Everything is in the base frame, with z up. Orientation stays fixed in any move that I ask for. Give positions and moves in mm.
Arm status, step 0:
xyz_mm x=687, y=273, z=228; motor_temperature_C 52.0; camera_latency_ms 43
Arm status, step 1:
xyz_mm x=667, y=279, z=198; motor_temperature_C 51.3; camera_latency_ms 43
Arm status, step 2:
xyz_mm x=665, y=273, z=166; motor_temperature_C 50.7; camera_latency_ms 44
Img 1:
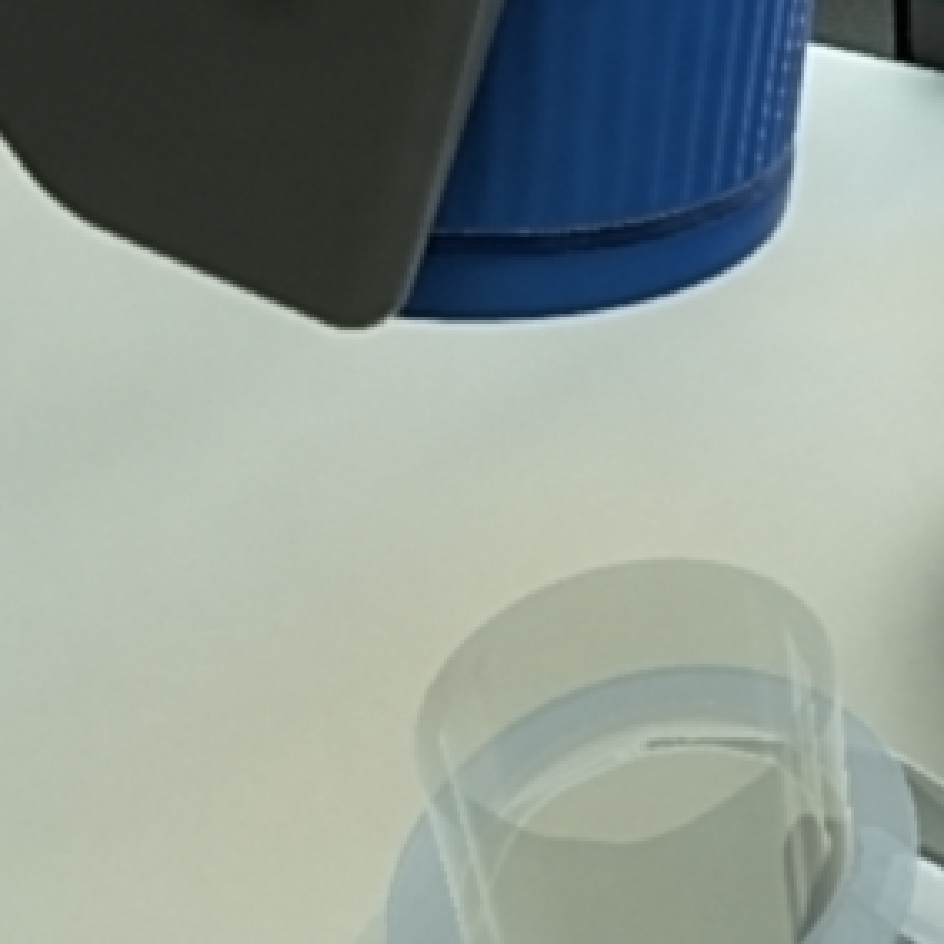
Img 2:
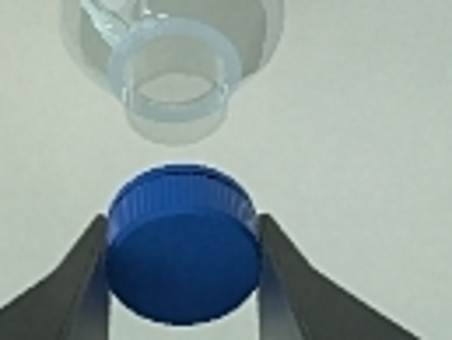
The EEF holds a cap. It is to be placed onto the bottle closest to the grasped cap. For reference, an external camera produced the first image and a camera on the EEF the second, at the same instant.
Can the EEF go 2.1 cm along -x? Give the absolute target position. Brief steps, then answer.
Now at x=665, y=273, z=166
Move by x=-21, y=0, z=0
x: 665 - 21 = 644
y: 273 + 0 = 273
z: 166 + 0 = 166
Final answer: x=644, y=273, z=166

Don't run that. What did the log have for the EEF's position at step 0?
x=687, y=273, z=228
